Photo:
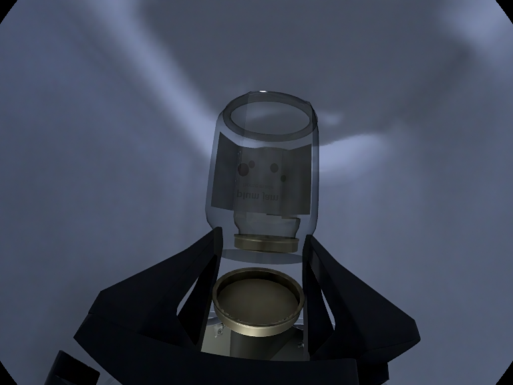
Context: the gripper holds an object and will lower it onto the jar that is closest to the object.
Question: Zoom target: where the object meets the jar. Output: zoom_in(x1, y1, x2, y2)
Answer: zoom_in(200, 200, 380, 380)
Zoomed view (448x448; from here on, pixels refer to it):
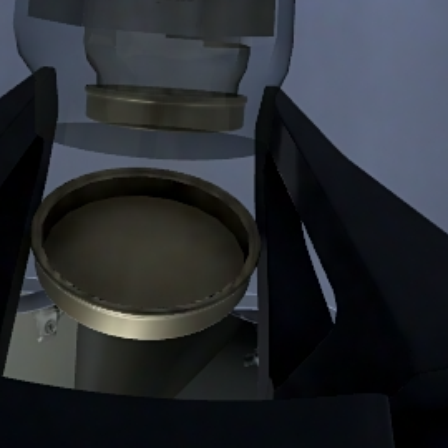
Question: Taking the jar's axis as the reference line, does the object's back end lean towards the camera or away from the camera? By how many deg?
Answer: Away, 22 deg
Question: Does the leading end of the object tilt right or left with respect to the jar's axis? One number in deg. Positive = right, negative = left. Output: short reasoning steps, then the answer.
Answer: Leading end at (146, 227)
10 mm back along its center line: (143, 261)
If it were straight, that would be at (142, 270)
The difference has a component of 0.4 px left
At about 4.71 px/mm, that's 0.4 / 4.71 = 0.1 mm
Its back end leans asin(0.1 / 10) = 1° that way, so its leading end points right
Final answer: 1
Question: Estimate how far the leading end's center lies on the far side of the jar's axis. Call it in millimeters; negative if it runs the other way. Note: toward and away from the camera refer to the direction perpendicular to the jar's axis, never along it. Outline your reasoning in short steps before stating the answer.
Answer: Leading end at (146, 227), jar at (151, 138)
Gap along the axis ≈ 21.2 mm
Pushed straight on, it lands at (154, 128)
Its miss has a component of 9.5 px away from the camera
Scale that way ≈ 0.68 px/mm
Offset = 9.5 / 0.68 = 14.0 mm
Final answer: 14.0
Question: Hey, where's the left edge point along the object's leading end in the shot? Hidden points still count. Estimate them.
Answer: (32, 214)
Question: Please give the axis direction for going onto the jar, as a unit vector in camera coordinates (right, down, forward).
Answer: [0.07, -0.99, 0.15]
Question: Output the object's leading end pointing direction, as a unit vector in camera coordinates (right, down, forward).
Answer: [0.06, -0.97, -0.22]
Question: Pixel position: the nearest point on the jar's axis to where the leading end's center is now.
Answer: (142, 249)
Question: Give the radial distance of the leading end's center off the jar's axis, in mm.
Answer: 14.0 mm
